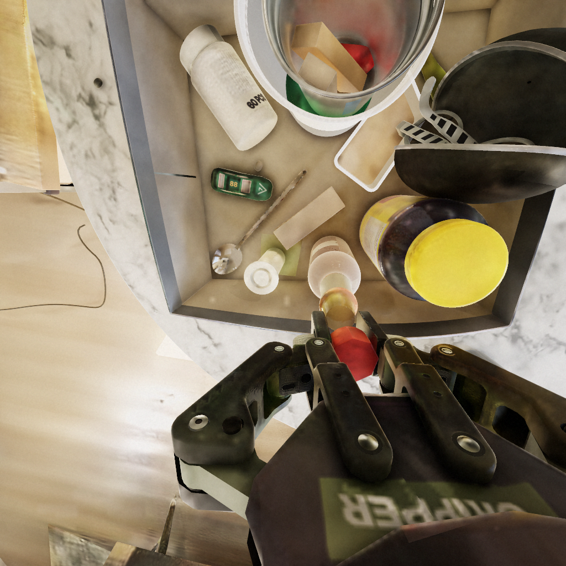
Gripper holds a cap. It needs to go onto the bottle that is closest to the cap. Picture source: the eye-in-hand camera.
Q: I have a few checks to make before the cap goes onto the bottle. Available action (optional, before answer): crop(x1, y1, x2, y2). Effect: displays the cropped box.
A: crop(280, 300, 390, 410)
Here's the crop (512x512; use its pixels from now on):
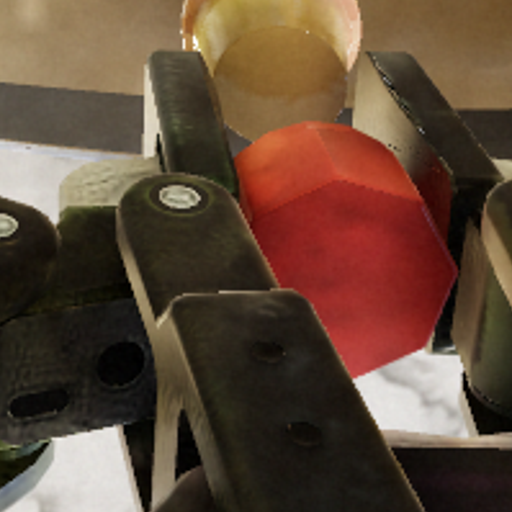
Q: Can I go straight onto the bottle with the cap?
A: Not yet. Tilt the cap's tail end 8° to the left and 3° away from the viewer, pivoting on its leading end. Shift the cap 1.5 mm to the left and 3.9 mm toward the viewer. Then push it straight on.
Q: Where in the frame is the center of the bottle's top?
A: (279, 87)
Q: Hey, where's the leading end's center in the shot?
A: (312, 215)
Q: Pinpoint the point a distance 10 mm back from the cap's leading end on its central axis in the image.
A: (332, 260)
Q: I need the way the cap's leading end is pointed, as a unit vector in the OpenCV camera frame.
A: [0.01, -0.26, 0.97]
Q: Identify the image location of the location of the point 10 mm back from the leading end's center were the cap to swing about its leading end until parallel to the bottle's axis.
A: (321, 265)
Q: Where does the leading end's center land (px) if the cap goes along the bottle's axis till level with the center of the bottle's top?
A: (294, 111)
